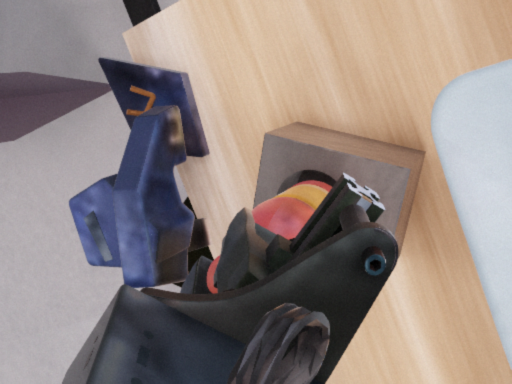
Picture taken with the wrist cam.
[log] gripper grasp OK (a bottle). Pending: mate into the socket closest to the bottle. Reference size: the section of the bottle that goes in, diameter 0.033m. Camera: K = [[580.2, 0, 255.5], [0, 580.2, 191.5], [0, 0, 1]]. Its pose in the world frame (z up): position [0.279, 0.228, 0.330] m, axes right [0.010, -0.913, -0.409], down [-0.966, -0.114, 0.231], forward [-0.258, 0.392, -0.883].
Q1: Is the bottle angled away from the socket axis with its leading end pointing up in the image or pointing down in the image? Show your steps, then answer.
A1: Leading end at [313, 214]
30 mm back along its center line: [297, 228]
If it were straight, that would be at [290, 233]
The difference has a component of 5.9 px up in the image
At about 2.24 px/mm, that's 5.9 / 2.24 = 2.6 mm
Its tail end leans asin(2.6 / 30) = 5° that way, so its leading end points down in the image
Answer: Down
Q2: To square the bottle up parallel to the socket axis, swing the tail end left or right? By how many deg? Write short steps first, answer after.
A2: Leading end at [313, 214]
30 mm back along its center line: [297, 228]
If it were straight, that would be at [290, 233]
The difference has a component of 6.8 px right
At about 2.24 px/mm, that's 6.8 / 2.24 = 3.0 mm
Its tail end leans asin(3.0 / 30) = 6° that way, so its leading end points left
Answer: Left, 6°
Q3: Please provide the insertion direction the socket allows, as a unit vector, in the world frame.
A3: [0.00, 0.00, -1.00]
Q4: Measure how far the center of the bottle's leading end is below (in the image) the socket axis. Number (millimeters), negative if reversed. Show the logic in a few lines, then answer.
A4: Leading end at [313, 214], socket at [311, 207]
Gap along the axis ≈ 3.4 mm
Pushed straight in, it lands at [315, 212]
Its miss has a component of 4.5 px down in the image
Scale that way ≈ 2.02 px/mm
Offset = 4.5 / 2.02 = 2.2 mm
Answer: 2.2
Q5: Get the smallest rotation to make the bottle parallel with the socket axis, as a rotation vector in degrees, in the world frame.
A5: [-6, -5, 0]
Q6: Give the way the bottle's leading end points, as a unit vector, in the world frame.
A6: [-0.09, 0.10, -0.99]
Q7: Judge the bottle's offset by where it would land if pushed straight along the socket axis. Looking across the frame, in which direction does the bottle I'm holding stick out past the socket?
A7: To the right.
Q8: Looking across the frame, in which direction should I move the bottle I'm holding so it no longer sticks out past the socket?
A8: To the left.
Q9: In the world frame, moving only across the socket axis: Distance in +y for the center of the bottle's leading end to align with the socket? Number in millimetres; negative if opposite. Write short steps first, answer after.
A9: Move right ≈ -2.3 mm, along [0.01, -1.00, 0.00]
Move down in the image ≈ -2.2 mm, along [-1.00, -0.01, 0.00]
y: -2.3 × -1.0 + -2.2 × -0.01 = 2.3 mm
Answer: 2.3
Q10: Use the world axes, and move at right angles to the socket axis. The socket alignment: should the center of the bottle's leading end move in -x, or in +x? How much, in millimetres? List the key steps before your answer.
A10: Move right ≈ -2.3 mm, along [0.01, -1.00, 0.00]
Move down in the image ≈ -2.2 mm, along [-1.00, -0.01, 0.00]
x: -2.3 × 0.01 + -2.2 × -1.0 = 2.2 mm
Answer: +x, 2.2 mm
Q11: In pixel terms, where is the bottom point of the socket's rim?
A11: [310, 244]
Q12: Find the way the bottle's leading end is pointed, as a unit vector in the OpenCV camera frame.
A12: [0.31, -0.15, 0.94]
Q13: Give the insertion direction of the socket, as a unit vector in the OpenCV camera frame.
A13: [0.41, -0.23, 0.88]
